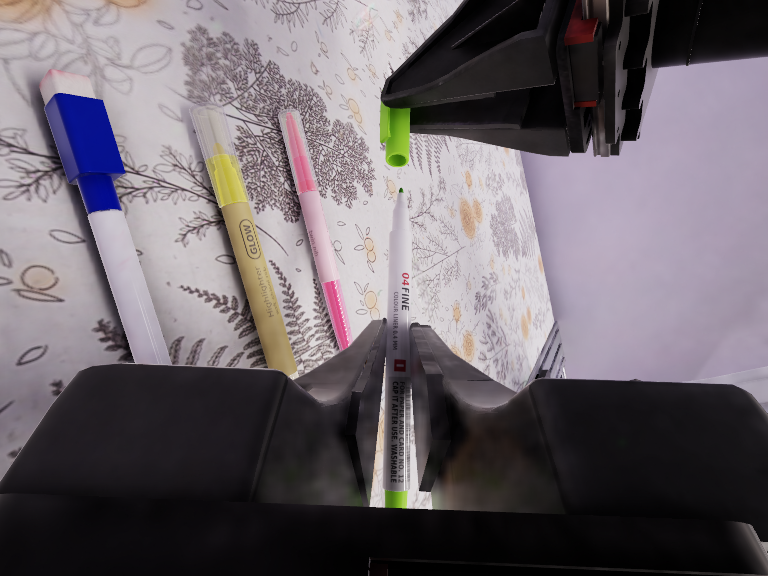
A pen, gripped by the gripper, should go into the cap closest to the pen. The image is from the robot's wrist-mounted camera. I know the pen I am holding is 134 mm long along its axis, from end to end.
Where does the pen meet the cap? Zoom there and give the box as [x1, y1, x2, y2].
[340, 150, 450, 260]
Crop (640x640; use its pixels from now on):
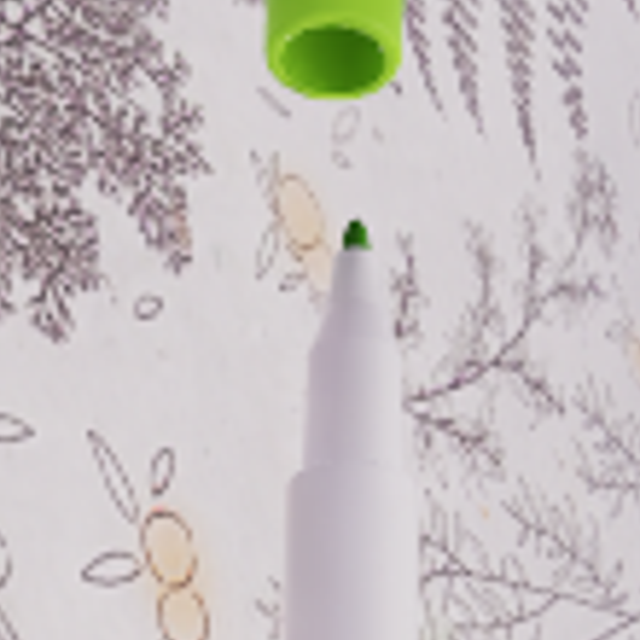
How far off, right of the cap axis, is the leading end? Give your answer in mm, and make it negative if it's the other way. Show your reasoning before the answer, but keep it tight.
Leading end at (356, 218), cap at (333, 59)
Gap along the axis ≈ 12.2 mm
Pushed straight in, it lands at (359, 87)
Its miss has a component of 26.8 px right
Scale that way ≈ 12.34 px/mm
Offset = 26.8 / 12.34 = 2.2 mm
Answer: 2.2
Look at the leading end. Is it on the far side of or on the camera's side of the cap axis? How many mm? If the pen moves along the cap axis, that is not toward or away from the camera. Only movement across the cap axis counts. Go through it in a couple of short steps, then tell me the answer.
Leading end at (356, 218), cap at (333, 59)
Gap along the axis ≈ 12.2 mm
Pushed straight in, it lands at (359, 87)
Its miss has a component of 28.0 px away from the camera
Scale that way ≈ 7.66 px/mm
Offset = 28.0 / 7.66 = 3.7 mm
Answer: Far side, 3.7 mm
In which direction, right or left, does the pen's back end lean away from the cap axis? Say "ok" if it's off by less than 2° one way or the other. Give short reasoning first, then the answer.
Leading end at (356, 218)
30 mm back along its center line: (350, 565)
If it were straight, that would be at (349, 564)
The difference has a component of 0.7 px right
At about 13.15 px/mm, that's 0.7 / 13.15 = 0.1 mm
Its back end leans asin(0.1 / 30) = 0° that way
Answer: ok
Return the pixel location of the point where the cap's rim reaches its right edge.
(385, 60)
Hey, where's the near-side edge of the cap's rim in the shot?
(333, 25)
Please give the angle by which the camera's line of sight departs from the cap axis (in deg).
54°
